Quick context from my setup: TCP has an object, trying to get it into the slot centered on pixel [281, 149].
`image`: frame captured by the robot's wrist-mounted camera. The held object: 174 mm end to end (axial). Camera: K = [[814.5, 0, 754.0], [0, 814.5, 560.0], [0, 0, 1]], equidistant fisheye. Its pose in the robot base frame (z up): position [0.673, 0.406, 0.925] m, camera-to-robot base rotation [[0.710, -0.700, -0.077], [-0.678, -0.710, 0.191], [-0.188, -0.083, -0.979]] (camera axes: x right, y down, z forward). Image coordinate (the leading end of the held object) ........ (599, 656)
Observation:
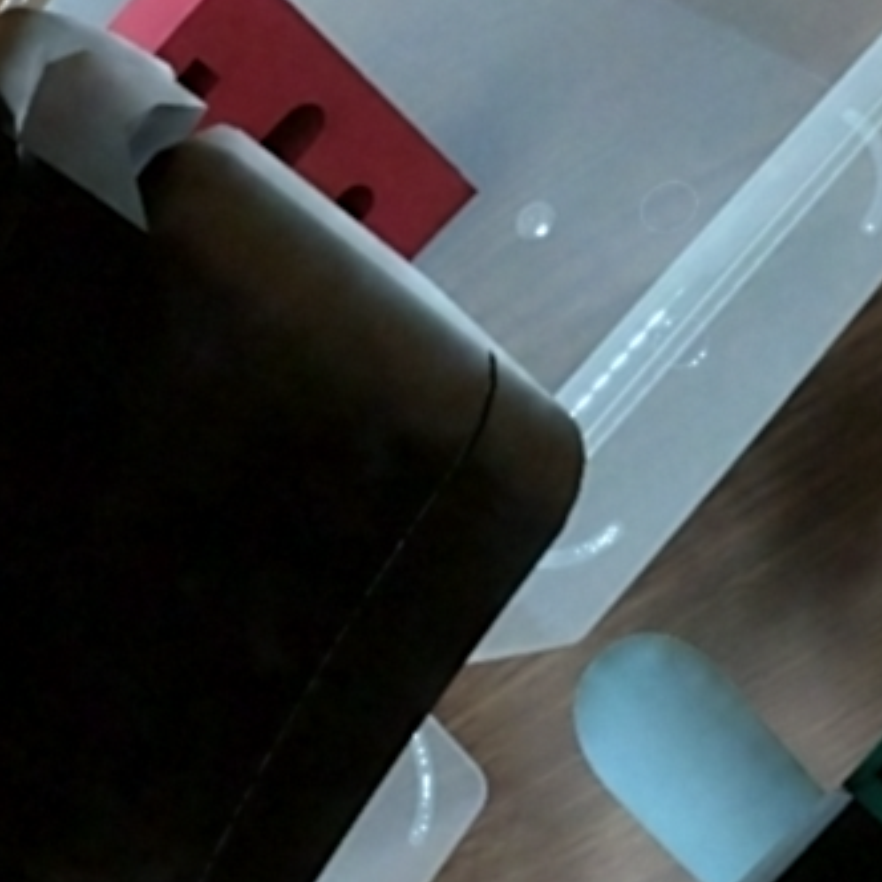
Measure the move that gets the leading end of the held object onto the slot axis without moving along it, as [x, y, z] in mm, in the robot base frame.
[10.4, 0.0, -11.1]
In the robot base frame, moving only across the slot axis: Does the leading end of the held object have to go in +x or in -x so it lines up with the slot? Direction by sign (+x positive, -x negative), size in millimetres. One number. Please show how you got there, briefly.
Move right ≈ 12.8 mm, along [0.97, 0.00, -0.24]
Move away from the camera ≈ 8.3 mm, along [-0.24, 0.00, -0.97]
x: 12.8 × 0.97 + 8.3 × -0.24 = 10.4 mm
Final answer: 10.4
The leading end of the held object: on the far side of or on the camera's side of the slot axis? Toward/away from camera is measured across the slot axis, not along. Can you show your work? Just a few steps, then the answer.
Leading end at (599, 656), slot at (281, 149)
Gap along the axis ≈ 140.6 mm
Pushed straight in, it lands at (220, 163)
Its miss has a component of 27.9 px towards the camera
Scale that way ≈ 3.36 px/mm
Offset = 27.9 / 3.36 = 8.3 mm
Final answer: camera's side
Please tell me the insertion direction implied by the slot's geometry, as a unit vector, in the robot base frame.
[0.00, 1.00, 0.00]
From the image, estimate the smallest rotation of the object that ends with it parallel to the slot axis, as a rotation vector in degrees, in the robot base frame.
[5, 0, -2]
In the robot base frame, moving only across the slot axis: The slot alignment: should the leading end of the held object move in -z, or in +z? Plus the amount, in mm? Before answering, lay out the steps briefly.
Move right ≈ 12.8 mm, along [0.97, 0.00, -0.24]
Move away from the camera ≈ 8.3 mm, along [-0.24, 0.00, -0.97]
z: 12.8 × -0.24 + 8.3 × -0.97 = -11.1 mm
Final answer: 11.1 mm -z
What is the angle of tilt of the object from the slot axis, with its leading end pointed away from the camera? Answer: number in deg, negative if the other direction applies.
5
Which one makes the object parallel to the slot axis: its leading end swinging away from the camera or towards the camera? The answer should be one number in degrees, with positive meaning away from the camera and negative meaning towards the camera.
-5
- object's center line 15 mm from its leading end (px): (671, 737)
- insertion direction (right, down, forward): [-0.68, -0.71, 0.19]
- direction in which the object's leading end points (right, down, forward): [-0.68, -0.68, 0.27]
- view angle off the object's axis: 72°
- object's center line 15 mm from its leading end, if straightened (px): (671, 738)
